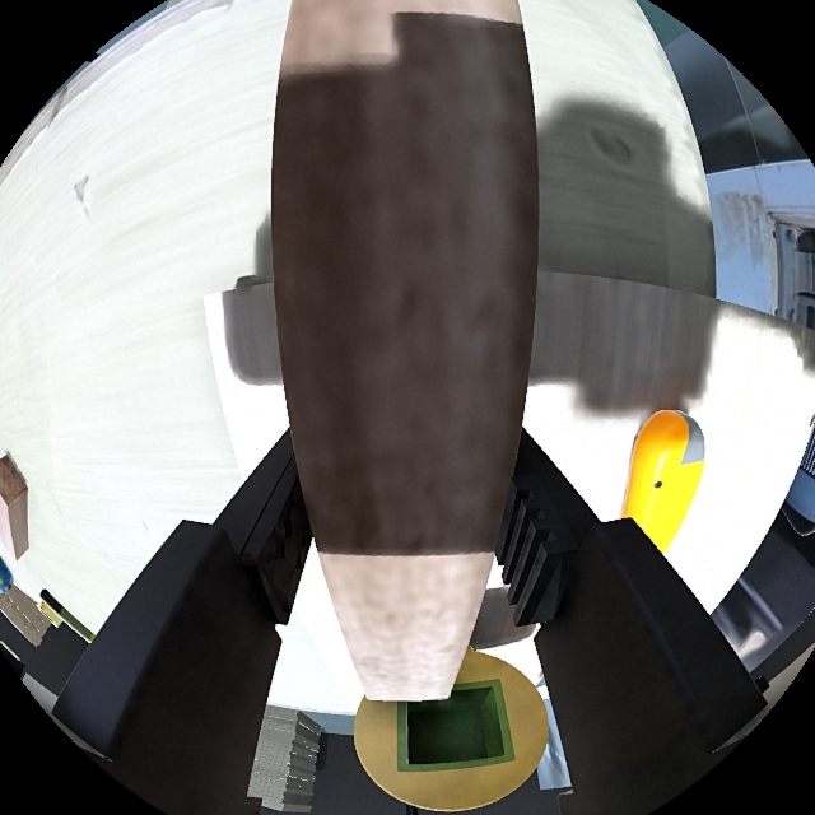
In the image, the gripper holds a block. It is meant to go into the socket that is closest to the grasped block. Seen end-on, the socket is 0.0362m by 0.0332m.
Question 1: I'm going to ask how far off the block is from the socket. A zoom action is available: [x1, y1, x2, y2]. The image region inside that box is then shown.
[220, 350, 680, 810]
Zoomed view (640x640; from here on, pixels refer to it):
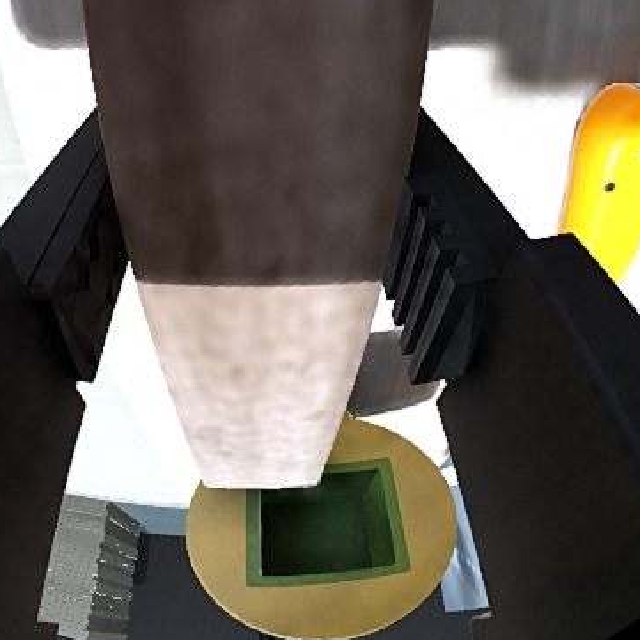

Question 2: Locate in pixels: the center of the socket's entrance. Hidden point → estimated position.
(324, 522)

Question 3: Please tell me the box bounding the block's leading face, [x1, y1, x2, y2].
[203, 405, 318, 487]

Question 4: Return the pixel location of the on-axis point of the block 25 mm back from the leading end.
(260, 414)

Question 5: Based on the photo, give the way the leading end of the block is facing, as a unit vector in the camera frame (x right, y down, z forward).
[0.00, 0.92, 0.40]

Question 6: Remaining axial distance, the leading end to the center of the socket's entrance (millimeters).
Can't tell exactly from nearly end-on: probably 0 to 13 mm. A look from the side would help.

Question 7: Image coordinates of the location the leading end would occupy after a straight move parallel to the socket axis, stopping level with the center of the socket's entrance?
(261, 457)

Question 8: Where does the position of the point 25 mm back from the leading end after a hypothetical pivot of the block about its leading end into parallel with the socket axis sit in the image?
(258, 411)

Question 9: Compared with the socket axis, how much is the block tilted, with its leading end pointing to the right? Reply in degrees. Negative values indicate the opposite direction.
-1

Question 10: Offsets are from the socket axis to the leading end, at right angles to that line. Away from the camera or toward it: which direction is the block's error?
Away from the camera.

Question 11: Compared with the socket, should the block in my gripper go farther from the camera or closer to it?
It should go closer to the camera.

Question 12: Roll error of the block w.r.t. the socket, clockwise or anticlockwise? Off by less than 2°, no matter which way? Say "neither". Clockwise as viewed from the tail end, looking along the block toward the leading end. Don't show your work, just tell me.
neither

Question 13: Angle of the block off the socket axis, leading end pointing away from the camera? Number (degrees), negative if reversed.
+2

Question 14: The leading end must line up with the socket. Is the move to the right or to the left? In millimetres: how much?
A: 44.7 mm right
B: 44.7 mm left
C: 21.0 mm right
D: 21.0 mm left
C

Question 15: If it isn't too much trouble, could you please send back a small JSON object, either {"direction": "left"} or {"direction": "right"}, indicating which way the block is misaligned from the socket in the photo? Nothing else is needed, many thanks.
{"direction": "left"}
